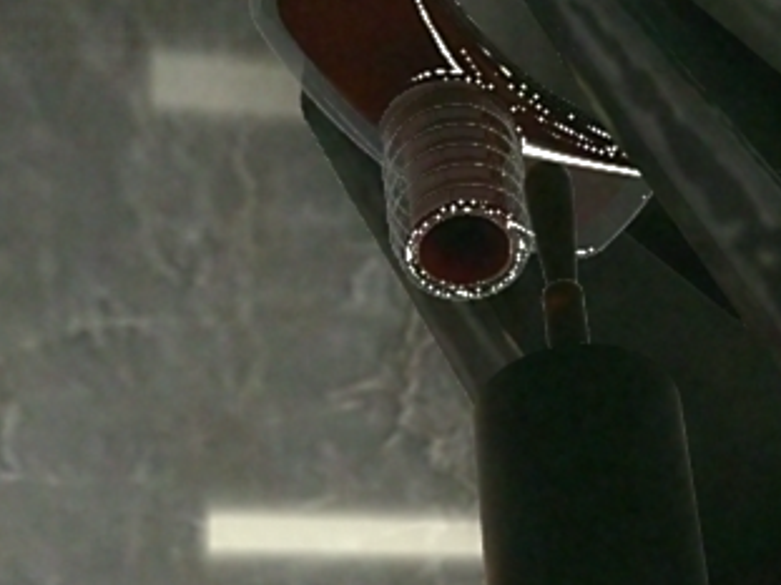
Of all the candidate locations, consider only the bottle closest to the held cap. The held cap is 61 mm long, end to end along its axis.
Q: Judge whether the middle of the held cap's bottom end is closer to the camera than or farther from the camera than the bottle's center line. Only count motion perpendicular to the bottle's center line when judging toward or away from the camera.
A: closer

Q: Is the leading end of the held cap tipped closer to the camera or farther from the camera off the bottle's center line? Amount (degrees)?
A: closer, 1 degree

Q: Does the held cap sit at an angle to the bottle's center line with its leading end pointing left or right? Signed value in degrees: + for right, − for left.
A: 1

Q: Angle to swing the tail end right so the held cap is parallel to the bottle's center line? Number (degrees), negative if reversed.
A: 1

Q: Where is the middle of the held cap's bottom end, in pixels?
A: (546, 173)

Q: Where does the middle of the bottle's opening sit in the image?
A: (464, 251)

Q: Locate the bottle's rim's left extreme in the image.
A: (419, 256)

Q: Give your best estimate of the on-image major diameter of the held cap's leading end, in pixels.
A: 49 px

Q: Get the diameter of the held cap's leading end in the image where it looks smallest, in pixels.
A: 37 px

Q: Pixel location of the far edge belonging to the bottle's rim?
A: (469, 284)

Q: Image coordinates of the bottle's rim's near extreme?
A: (459, 217)

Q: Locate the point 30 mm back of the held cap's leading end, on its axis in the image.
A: (580, 468)

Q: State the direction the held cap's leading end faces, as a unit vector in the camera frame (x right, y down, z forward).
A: [-0.11, -0.84, 0.54]

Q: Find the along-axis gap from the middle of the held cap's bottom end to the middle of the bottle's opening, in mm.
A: 0.4 mm

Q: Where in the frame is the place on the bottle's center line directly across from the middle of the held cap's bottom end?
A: (464, 254)

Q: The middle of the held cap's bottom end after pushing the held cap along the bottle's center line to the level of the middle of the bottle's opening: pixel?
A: (546, 170)
